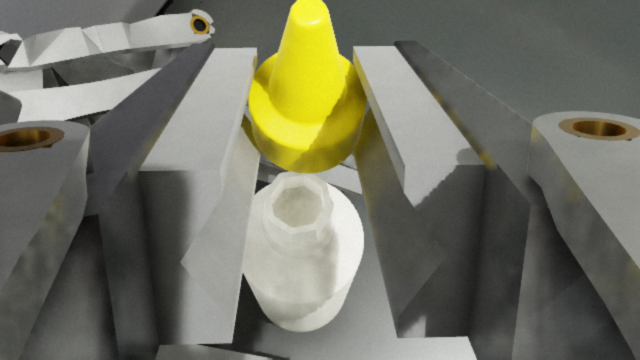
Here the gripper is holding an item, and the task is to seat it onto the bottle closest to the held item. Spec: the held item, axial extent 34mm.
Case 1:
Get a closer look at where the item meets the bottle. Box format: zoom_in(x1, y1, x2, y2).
zoom_in(140, 0, 470, 330)
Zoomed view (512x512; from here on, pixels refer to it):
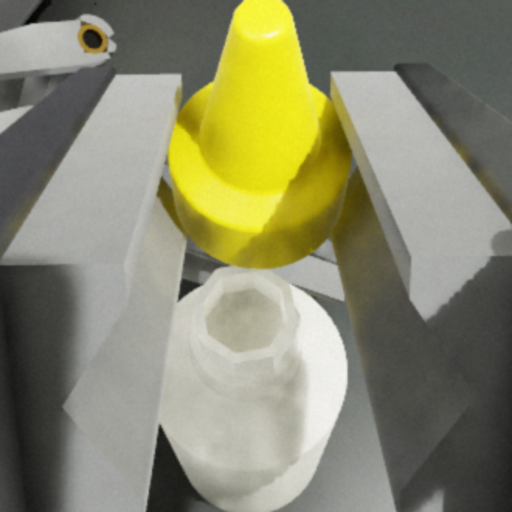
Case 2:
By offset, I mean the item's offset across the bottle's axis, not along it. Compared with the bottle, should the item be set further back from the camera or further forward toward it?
Further forward
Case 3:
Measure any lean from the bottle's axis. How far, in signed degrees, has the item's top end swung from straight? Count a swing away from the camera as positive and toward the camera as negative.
+5°
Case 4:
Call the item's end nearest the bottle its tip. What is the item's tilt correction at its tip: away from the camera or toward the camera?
The tip needs 5° away from the camera.
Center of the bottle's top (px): (244, 311)
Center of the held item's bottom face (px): (259, 194)
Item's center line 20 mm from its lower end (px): (261, 102)
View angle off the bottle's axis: 16°
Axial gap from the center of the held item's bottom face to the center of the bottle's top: 29.7 mm
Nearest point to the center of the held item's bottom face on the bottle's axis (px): (242, 241)
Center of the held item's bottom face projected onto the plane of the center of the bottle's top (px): (258, 272)
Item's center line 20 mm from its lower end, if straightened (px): (259, 116)
